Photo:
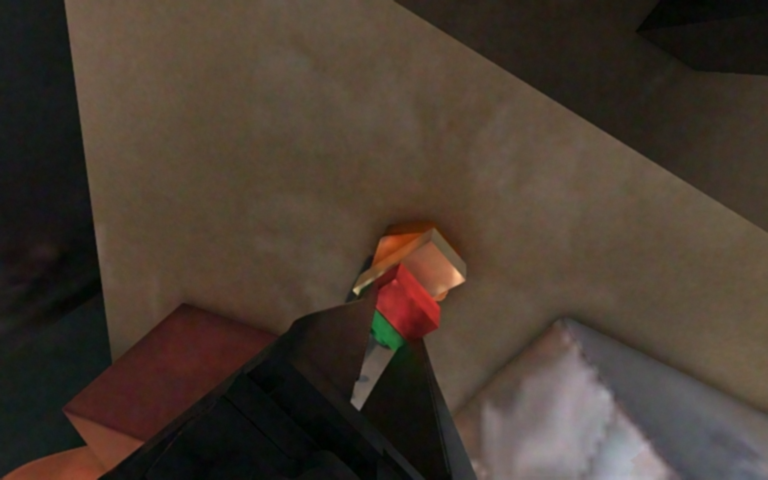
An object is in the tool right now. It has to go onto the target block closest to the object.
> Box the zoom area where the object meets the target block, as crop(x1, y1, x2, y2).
crop(280, 180, 510, 410)
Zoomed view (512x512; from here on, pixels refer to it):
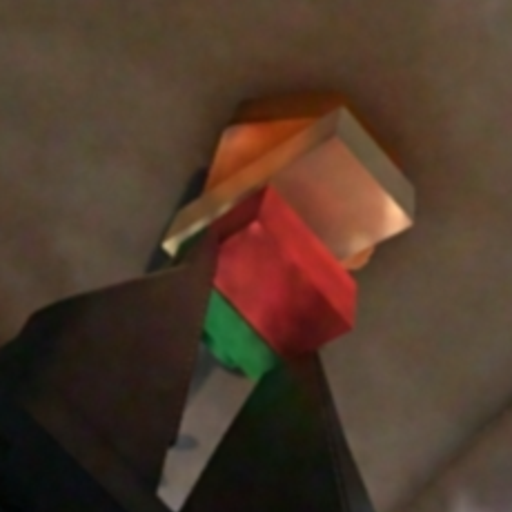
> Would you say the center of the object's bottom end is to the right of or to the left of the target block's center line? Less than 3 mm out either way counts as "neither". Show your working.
Leading end at (267, 262), target block at (278, 236)
Gap along the axis ≈ 10.3 mm
Pushed straight on, it lands at (275, 234)
Its miss has a component of 3.7 px to the left
Scale that way ≈ 4.16 px/mm
Offset = 3.7 / 4.16 = 0.9 mm
Final answer: neither
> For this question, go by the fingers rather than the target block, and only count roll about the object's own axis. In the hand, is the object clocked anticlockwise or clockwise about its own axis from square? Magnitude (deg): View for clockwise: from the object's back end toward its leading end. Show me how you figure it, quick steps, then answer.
Across its leading end, its midline runs from (222, 213) to (310, 310)
Square in the fingers, that would run from (222, 212) to (310, 310)
So it's rolled about 0°
Final answer: 0 deg
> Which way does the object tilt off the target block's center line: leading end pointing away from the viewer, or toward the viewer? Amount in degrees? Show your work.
If it were straight, the object would be seen about 42° from end-on
It's seen about 36° from end-on
Its back end leans 42 - 36 = 6° toward the viewer, so its leading end points away from the viewer
Final answer: 6 deg away
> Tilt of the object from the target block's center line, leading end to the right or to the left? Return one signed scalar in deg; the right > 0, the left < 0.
-1
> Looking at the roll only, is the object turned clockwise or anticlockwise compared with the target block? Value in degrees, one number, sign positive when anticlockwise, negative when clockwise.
0
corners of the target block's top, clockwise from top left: (158, 245), (335, 133), (416, 225), (232, 318)
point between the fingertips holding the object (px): (246, 308)
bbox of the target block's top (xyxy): [158, 133, 416, 318]
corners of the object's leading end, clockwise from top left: (178, 242), (269, 181), (358, 283), (265, 334)
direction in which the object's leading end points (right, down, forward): [0.21, -0.41, 0.89]
